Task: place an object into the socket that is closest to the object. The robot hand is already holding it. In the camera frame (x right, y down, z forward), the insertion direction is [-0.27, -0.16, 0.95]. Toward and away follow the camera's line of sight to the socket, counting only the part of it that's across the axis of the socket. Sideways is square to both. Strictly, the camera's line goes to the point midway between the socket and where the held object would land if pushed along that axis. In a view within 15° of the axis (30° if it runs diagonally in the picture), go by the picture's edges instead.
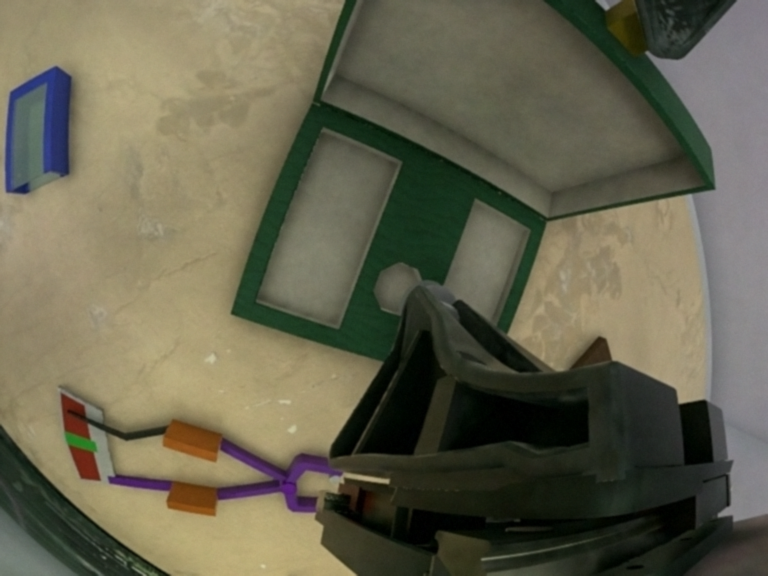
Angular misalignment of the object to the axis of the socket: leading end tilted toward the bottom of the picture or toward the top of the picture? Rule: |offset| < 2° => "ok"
up

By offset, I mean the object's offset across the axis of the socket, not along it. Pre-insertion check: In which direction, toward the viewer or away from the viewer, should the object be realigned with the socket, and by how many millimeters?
Toward the viewer, 3.7 mm
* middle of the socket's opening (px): (400, 289)
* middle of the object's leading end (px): (424, 305)
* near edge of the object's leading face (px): (402, 293)
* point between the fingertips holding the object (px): (453, 293)
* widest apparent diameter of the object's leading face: 52 px
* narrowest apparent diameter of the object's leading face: 47 px
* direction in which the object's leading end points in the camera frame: [-0.20, -0.22, 0.96]
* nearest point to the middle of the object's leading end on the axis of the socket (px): (419, 300)
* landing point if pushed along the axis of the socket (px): (404, 294)
